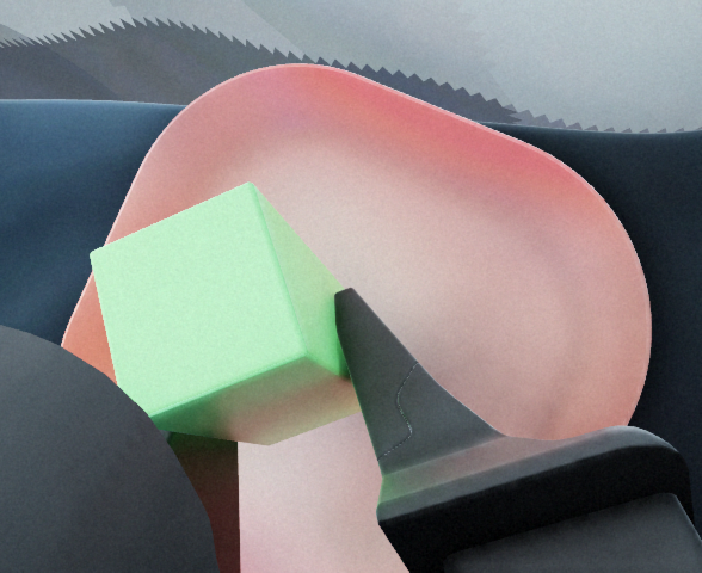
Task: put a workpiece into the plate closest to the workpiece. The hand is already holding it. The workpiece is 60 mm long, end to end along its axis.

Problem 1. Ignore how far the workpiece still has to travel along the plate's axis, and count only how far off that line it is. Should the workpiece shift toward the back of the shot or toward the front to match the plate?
Toward the back
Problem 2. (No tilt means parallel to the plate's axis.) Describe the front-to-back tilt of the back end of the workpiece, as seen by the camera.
Leaning toward the camera
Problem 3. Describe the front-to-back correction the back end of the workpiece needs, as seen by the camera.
Leaning away from the camera
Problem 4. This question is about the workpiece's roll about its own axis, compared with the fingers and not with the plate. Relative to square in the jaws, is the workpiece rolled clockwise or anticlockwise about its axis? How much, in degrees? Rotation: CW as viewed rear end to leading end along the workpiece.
anticlockwise, 1.9°
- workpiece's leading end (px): (306, 365)
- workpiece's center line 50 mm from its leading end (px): (216, 314)
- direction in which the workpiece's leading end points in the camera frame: [0.27, 0.27, 0.93]
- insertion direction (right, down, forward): [0.31, 0.06, 0.95]
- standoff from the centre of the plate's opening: 7 mm
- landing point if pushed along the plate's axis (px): (316, 363)
